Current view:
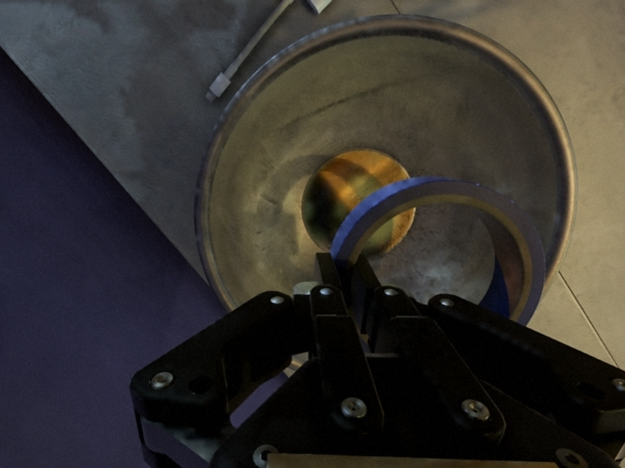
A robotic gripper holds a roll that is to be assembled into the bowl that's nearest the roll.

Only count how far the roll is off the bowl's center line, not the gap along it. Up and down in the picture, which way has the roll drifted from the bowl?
Down

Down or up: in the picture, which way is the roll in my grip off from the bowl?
down

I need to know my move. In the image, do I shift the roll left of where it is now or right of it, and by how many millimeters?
Left of it, 20.3 mm

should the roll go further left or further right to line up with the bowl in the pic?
further left
